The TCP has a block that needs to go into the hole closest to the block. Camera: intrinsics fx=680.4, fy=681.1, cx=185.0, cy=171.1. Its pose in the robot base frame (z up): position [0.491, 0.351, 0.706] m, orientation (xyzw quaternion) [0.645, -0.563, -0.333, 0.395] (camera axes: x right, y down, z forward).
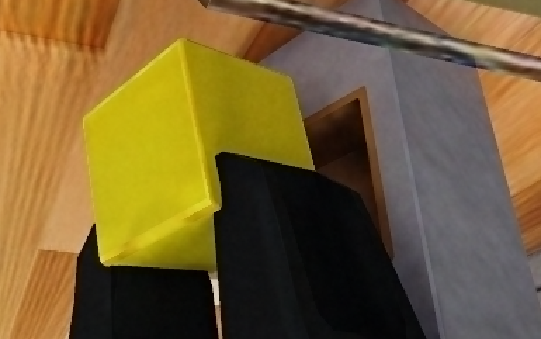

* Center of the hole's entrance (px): [306, 199]
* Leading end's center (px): [253, 178]
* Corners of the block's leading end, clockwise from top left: [191, 141], [292, 74], [331, 225], [216, 275]
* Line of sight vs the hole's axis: 46°
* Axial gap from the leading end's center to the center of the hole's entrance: 15 mm
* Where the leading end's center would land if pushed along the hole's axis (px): [307, 199]

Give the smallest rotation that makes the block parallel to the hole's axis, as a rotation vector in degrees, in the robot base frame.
[-8, 5, 1]

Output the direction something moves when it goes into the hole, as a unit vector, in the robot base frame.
[-0.51, -0.86, 0.00]

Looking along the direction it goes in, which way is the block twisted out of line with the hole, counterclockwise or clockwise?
It's twisted 2° counterclockwise out of line.

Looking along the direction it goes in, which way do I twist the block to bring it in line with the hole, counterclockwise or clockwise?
Twist it 2° clockwise.

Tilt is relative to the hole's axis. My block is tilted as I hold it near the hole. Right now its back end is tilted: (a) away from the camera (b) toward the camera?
b

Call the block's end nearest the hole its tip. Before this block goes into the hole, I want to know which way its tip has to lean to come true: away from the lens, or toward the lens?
Toward the lens

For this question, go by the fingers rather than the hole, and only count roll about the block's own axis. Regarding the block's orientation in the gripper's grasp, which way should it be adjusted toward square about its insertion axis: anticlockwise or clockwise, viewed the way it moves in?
Clockwise

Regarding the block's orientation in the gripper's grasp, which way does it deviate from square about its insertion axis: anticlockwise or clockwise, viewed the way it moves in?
Anticlockwise

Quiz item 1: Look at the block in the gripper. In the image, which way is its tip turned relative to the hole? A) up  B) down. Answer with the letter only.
A

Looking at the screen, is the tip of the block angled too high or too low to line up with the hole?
Too high

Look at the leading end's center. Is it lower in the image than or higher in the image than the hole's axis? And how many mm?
0 mm

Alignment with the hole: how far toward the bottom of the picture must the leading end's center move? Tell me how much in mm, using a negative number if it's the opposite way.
0
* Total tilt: 10°
